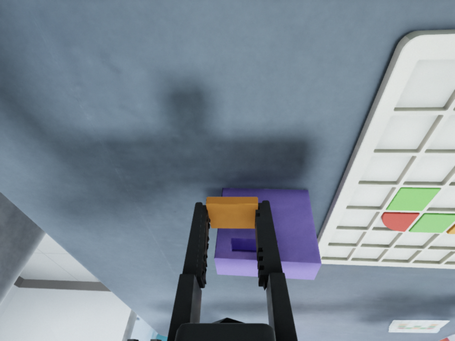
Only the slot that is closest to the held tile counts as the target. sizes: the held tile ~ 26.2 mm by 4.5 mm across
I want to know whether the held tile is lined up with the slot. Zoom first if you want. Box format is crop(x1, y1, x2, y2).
crop(140, 160, 300, 320)
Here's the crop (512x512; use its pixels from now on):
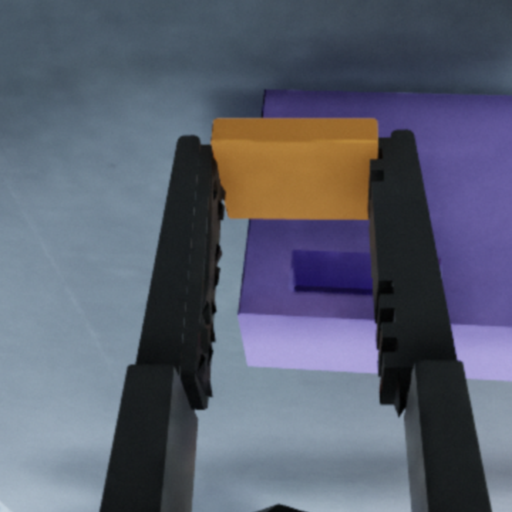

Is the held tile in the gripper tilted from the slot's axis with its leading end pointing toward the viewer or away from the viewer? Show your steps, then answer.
Leading end at (300, 208)
20 mm back along its center line: (295, 150)
If it were straight, that would be at (296, 142)
The difference has a component of 7.5 px toward the viewer
At about 4.97 px/mm, that's 7.5 / 4.97 = 1.5 mm
Its rear end leans asin(1.5 / 20) = 4° that way, so its leading end points away from the viewer
Answer: Away

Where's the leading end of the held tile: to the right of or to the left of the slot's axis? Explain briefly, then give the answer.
Leading end at (300, 208), slot at (365, 273)
Gap along the axis ≈ 26.2 mm
Pushed straight in, it lands at (304, 278)
Its miss has a component of 60.4 px to the left
Scale that way ≈ 4.91 px/mm
Offset = 60.4 / 4.91 = 12.3 mm
Answer: Left

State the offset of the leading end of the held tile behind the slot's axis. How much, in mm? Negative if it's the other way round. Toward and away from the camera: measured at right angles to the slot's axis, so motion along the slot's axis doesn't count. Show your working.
Leading end at (300, 208), slot at (365, 273)
Gap along the axis ≈ 26.2 mm
Pushed straight in, it lands at (304, 278)
Its miss has a component of 5.5 px toward the viewer
Scale that way ≈ 4.51 px/mm
Offset = 5.5 / 4.51 = 1.2 mm
Answer: -1.2

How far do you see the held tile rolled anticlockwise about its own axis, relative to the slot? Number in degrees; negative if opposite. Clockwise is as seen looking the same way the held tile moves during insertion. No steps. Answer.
2

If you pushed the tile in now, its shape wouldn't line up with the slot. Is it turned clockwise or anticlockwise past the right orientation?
It's turned anticlockwise past it.

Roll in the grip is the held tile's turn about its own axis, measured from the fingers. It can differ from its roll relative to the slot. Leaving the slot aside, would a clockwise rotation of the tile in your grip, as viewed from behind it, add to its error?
Yes

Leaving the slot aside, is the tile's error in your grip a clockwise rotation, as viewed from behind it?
Yes
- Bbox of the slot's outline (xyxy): [287, 249, 443, 298]
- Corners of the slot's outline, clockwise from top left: (291, 249), (441, 256), (443, 298), (287, 291)
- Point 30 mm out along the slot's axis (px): (368, 191)
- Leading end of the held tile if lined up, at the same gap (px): (368, 203)
